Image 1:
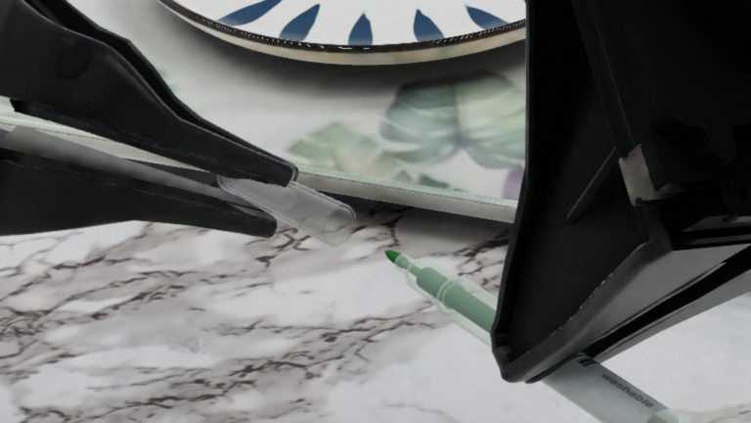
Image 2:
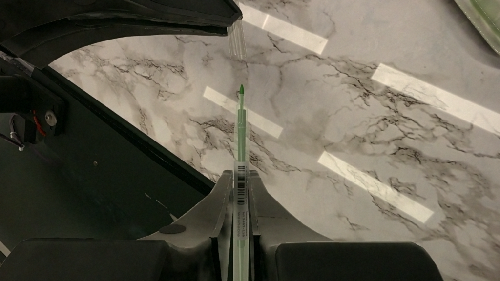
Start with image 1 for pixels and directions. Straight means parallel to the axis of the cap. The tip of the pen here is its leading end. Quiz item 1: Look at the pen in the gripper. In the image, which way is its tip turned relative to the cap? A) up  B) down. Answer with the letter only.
A

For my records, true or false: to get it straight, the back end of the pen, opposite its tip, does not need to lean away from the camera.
False
